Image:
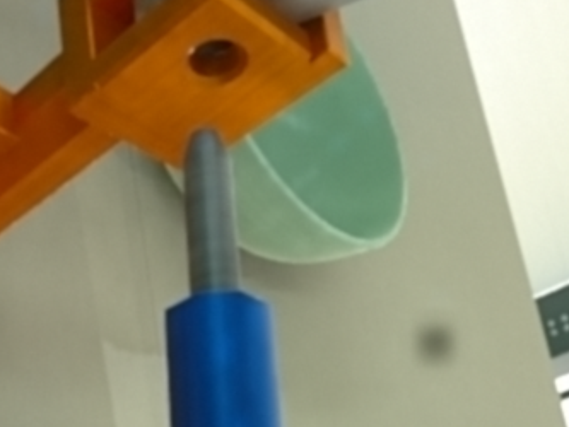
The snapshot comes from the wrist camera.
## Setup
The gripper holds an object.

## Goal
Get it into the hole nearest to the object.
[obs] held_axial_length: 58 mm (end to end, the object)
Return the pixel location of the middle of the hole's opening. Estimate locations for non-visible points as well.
[215, 62]

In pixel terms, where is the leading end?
[204, 135]

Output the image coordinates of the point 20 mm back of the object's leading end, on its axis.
[214, 281]

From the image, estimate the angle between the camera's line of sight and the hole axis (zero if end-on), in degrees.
50

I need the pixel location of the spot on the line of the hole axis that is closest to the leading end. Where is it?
[224, 124]

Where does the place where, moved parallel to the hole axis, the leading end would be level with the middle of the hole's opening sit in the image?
[196, 73]

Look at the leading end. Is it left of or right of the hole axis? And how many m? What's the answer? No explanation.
0.0025 m left

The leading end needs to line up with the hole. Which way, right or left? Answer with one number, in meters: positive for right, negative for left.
+0.0025

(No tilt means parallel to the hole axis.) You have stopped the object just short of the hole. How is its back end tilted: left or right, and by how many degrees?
Left, 3°

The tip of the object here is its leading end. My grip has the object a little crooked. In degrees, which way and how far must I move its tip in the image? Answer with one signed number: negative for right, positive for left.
3°

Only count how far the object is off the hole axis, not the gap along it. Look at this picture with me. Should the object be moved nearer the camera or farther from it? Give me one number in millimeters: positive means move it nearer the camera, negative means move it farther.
+1.4 mm

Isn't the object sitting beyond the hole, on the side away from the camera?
Yes
